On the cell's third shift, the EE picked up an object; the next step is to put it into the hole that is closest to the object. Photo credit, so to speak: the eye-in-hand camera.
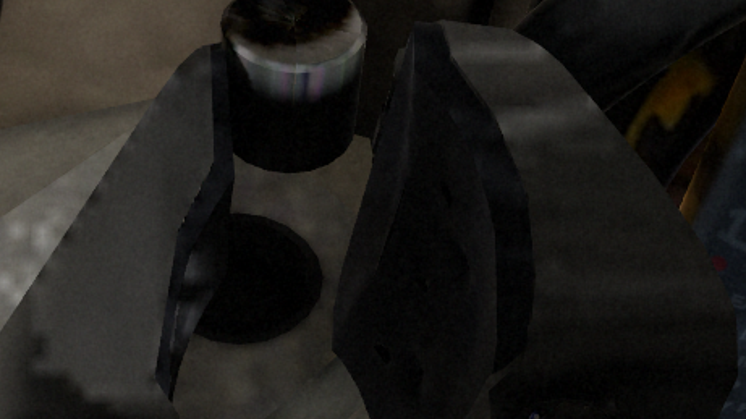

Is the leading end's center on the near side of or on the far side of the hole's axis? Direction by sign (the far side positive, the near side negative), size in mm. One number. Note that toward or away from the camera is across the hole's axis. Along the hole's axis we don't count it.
-3.2
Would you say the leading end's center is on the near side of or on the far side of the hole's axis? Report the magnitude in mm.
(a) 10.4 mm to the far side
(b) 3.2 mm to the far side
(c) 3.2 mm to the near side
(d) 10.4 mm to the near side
c
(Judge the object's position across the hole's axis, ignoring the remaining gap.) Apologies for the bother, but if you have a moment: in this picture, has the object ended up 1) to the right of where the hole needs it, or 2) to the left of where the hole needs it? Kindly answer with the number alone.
1
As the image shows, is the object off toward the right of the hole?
Yes
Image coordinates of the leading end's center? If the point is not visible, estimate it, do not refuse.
[286, 128]
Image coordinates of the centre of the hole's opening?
[238, 275]
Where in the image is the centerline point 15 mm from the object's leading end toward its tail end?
[296, 28]
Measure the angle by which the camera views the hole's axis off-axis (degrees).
33.6 degrees
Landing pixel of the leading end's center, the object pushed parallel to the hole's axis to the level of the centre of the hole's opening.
[267, 300]
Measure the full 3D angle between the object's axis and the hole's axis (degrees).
2.5 degrees
